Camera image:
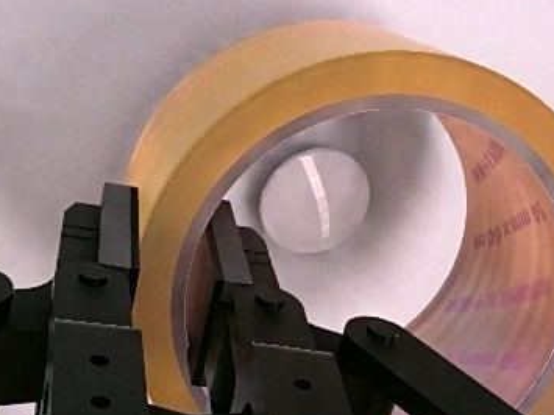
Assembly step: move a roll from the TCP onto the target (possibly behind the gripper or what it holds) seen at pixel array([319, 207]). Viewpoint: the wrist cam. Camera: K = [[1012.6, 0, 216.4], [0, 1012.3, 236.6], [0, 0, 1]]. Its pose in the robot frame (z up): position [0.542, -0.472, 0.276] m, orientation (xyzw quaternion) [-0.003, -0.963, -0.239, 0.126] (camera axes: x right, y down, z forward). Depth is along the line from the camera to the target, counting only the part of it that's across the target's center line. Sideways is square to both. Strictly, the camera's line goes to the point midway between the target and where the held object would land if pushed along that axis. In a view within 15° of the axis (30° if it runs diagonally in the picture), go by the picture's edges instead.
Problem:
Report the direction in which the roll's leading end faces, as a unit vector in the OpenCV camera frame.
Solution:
[-0.12, -0.30, 0.95]
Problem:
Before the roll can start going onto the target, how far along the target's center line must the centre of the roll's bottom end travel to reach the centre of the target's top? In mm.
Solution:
11 mm
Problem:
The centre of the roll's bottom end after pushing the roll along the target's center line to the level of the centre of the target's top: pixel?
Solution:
[302, 199]
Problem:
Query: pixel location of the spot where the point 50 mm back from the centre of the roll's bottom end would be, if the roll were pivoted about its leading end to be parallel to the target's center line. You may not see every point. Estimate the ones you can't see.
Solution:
[399, 331]
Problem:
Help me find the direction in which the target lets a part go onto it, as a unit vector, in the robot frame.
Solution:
[0.00, 0.00, -1.00]
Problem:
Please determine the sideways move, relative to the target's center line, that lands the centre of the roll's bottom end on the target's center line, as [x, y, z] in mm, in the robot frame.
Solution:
[-4.9, 2.6, 0.0]
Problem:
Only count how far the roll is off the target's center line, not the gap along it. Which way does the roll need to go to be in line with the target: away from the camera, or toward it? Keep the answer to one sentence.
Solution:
It needs to go away from the camera.
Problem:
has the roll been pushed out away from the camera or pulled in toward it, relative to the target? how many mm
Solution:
pulled in toward the camera, 5 mm
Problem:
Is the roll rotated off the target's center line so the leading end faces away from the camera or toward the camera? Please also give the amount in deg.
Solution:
Away, 13°
